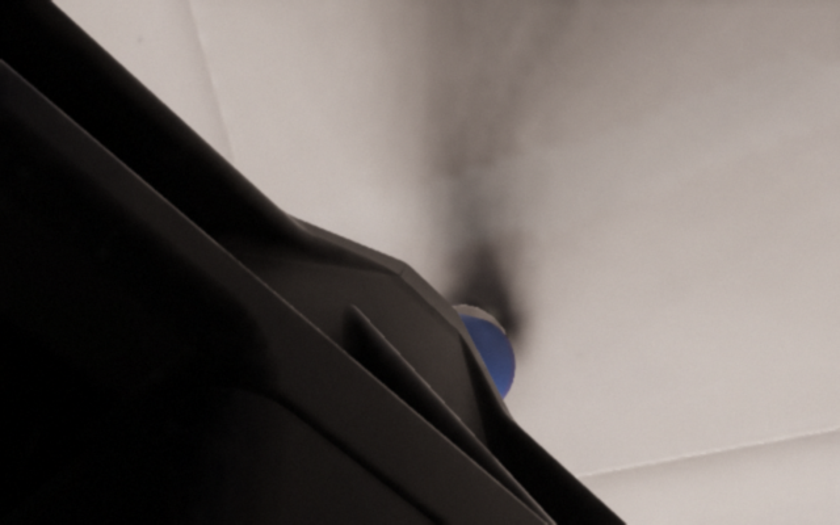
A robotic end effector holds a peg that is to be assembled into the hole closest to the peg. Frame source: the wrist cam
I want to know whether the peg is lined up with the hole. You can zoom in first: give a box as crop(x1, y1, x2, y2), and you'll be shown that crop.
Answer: crop(380, 200, 620, 440)
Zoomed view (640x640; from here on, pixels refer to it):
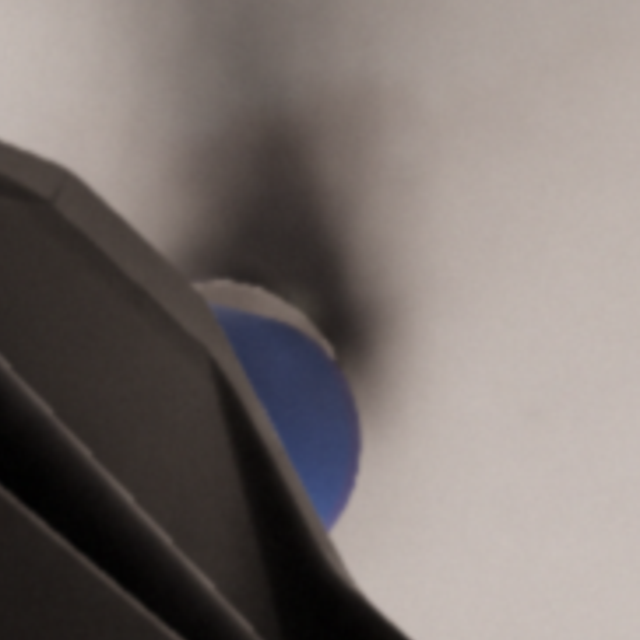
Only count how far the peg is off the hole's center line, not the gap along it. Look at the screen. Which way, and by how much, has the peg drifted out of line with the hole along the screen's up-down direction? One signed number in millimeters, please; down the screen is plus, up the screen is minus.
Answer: +0.7 mm
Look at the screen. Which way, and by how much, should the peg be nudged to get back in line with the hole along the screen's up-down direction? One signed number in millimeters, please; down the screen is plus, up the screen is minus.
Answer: -0.7 mm
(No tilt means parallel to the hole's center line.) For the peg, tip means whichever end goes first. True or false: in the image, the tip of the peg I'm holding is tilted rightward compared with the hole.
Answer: True
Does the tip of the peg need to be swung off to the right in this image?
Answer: No.
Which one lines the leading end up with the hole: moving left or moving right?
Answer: Left
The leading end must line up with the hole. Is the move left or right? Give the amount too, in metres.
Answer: Left, 0.0028 m
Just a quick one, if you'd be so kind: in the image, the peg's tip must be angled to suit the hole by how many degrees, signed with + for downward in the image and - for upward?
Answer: -15°
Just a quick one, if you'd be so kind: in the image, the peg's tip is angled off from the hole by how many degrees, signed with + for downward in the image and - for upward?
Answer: +15°
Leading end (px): [242, 444]
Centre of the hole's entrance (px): [218, 412]
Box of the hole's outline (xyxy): [91, 282, 349, 542]
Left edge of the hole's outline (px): [90, 404]
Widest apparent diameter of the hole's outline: 265 px
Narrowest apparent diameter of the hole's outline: 250 px
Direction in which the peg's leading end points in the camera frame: [0.46, 0.16, 0.87]
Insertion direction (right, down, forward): [0.28, -0.10, 0.95]
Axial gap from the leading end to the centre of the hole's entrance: 0.0053 m
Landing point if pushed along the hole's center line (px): [261, 425]
